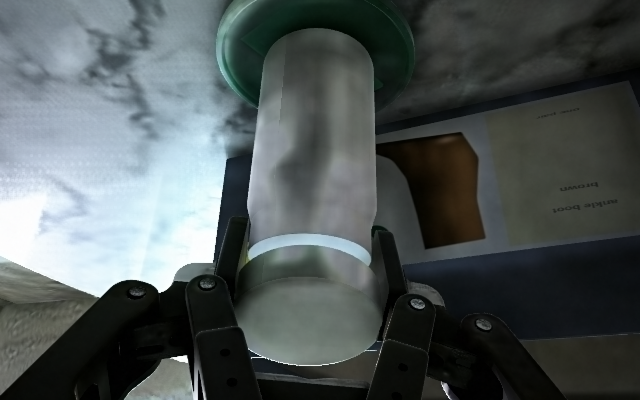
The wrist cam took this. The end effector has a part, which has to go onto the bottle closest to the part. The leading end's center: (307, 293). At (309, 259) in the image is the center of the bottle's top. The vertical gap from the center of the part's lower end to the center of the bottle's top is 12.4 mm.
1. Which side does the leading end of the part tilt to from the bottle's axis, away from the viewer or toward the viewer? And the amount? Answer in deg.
Away, 19°
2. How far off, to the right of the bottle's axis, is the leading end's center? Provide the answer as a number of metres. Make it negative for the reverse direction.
-0.0003
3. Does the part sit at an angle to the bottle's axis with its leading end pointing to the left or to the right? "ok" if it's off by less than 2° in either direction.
ok
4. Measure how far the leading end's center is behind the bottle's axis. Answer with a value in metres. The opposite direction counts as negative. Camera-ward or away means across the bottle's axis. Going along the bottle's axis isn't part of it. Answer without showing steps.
0.0002
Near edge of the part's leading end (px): (309, 244)
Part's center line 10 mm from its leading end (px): (306, 318)
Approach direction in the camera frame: [0.04, -0.87, 0.48]
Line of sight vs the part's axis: 53°
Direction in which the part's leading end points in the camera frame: [0.01, -0.67, 0.74]
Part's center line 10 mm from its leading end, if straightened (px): (305, 322)
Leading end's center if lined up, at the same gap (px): (308, 293)
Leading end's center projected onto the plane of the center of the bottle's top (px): (308, 259)
